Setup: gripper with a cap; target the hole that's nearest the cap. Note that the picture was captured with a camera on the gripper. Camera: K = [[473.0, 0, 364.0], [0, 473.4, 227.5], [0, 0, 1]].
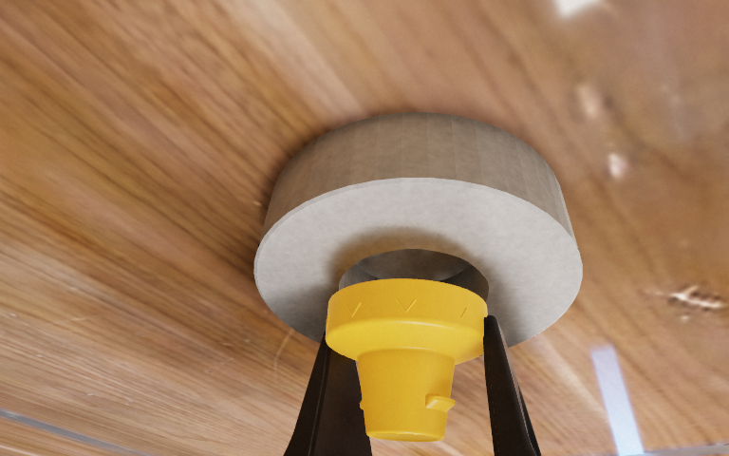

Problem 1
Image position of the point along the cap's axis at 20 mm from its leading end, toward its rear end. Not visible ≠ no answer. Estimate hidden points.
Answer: (405, 389)
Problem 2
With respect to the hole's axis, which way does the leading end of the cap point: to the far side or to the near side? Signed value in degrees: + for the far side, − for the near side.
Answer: -11
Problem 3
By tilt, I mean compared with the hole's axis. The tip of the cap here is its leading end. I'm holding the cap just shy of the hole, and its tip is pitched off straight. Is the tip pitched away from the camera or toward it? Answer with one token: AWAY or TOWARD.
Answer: TOWARD
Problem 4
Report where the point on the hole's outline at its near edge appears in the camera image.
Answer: (413, 248)
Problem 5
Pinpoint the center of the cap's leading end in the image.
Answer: (406, 309)
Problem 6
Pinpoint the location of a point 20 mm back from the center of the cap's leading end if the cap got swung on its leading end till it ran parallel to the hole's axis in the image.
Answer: (406, 384)
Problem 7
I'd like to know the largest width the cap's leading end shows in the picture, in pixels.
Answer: 158
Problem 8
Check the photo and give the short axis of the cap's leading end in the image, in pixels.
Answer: 54
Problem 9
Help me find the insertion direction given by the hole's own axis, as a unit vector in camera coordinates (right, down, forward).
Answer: [0.06, -0.76, 0.65]
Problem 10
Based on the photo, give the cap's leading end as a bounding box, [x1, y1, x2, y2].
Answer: [328, 278, 486, 332]
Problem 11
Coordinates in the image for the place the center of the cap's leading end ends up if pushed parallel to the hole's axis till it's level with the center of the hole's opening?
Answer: (406, 272)
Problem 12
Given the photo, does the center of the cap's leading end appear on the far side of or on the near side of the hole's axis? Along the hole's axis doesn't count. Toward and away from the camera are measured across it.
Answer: Near side
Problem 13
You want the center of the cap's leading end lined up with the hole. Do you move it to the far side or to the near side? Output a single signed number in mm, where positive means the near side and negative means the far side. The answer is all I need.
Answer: -11
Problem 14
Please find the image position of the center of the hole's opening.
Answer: (412, 294)
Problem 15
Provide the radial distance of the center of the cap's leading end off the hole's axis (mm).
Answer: 11
